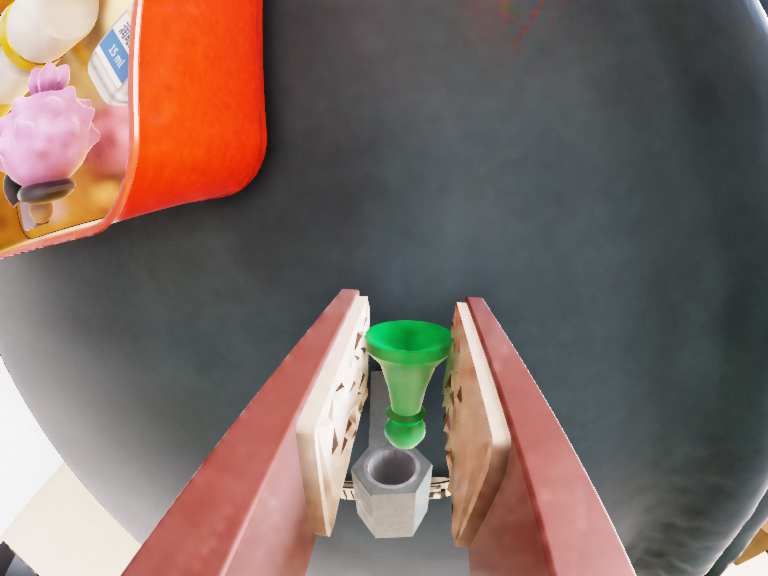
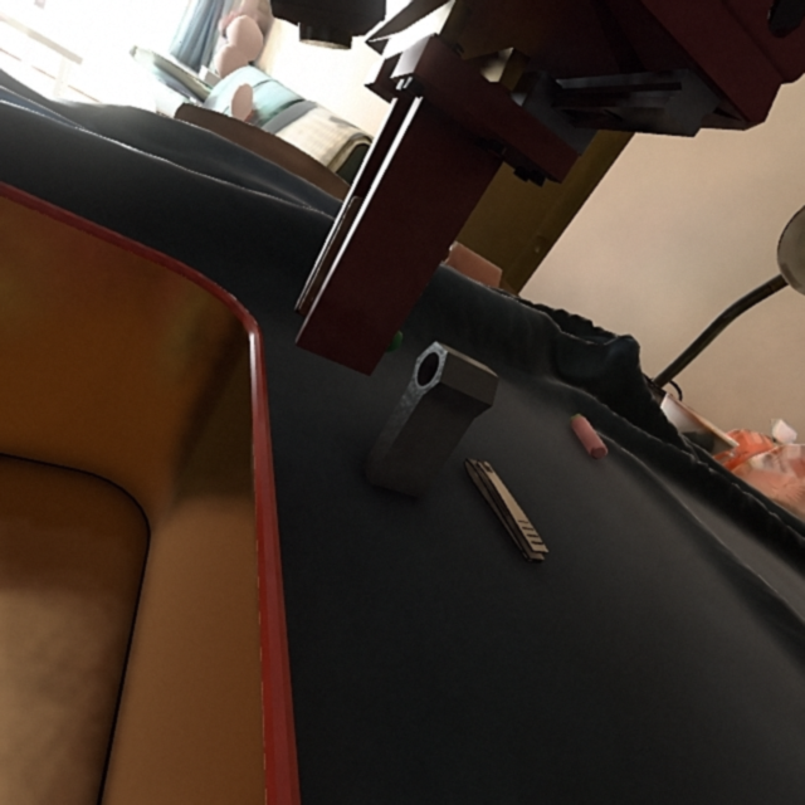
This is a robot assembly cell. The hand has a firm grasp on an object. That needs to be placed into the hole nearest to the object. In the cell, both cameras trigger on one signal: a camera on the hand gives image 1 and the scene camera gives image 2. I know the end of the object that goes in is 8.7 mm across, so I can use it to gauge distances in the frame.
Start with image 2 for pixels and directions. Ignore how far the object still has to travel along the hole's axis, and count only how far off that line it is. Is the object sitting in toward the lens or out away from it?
out
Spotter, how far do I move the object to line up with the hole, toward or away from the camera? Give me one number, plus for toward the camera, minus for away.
+2 mm
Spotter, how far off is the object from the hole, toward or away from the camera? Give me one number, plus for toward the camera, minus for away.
-2 mm
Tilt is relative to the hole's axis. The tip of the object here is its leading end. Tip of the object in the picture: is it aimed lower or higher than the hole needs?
higher
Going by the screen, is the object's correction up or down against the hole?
The correction is down on the screen.
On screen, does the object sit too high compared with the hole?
Yes
